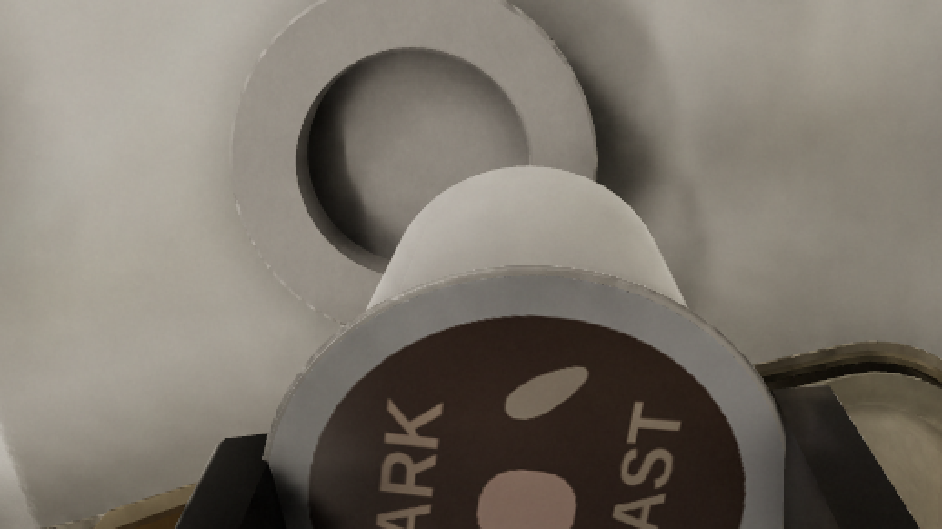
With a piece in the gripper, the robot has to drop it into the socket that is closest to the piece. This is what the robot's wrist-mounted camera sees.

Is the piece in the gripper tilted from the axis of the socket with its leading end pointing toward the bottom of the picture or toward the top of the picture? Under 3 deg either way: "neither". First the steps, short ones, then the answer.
Leading end at (526, 292)
30 mm back along its center line: (527, 422)
If it were straight, that would be at (527, 367)
The difference has a component of 57.6 px toward the bottom of the picture
At about 8.74 px/mm, that's 57.6 / 8.74 = 6.6 mm
Its rear end leans asin(6.6 / 30) = 13° that way, so its leading end points toward the top of the picture
Final answer: up

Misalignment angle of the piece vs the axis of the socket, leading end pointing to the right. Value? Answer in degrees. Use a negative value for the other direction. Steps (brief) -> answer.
Leading end at (526, 292)
30 mm back along its center line: (527, 422)
If it were straight, that would be at (527, 367)
The difference has a component of 0.0 px to the right
At about 9.22 px/mm, that's 0.0 / 9.22 = 0.0 mm
Its rear end leans asin(0.0 / 30) = 0° that way
Final answer: 0

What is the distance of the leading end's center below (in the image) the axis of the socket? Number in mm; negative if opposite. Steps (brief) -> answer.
Leading end at (526, 292), socket at (413, 165)
Gap along the axis ≈ 41.7 mm
Pushed straight in, it lands at (526, 226)
Its miss has a component of 61.4 px toward the bottom of the picture
Scale that way ≈ 5.75 px/mm
Offset = 61.4 / 5.75 = 10.7 mm
Final answer: +10.7

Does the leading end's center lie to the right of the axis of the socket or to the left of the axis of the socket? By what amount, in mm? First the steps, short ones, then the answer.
Leading end at (526, 292), socket at (413, 165)
Gap along the axis ≈ 41.7 mm
Pushed straight in, it lands at (526, 226)
Its miss has a component of 112.5 px to the right
Scale that way ≈ 5.85 px/mm
Offset = 112.5 / 5.85 = 19.2 mm
Final answer: 19.2 mm right
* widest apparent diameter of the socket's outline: 234 px
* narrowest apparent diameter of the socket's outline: 229 px
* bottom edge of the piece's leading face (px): (526, 408)
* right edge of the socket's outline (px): (530, 165)
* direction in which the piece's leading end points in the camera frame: [0.00, -0.40, 0.92]
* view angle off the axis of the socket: 11 deg
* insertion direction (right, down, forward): [0.00, -0.19, 0.98]
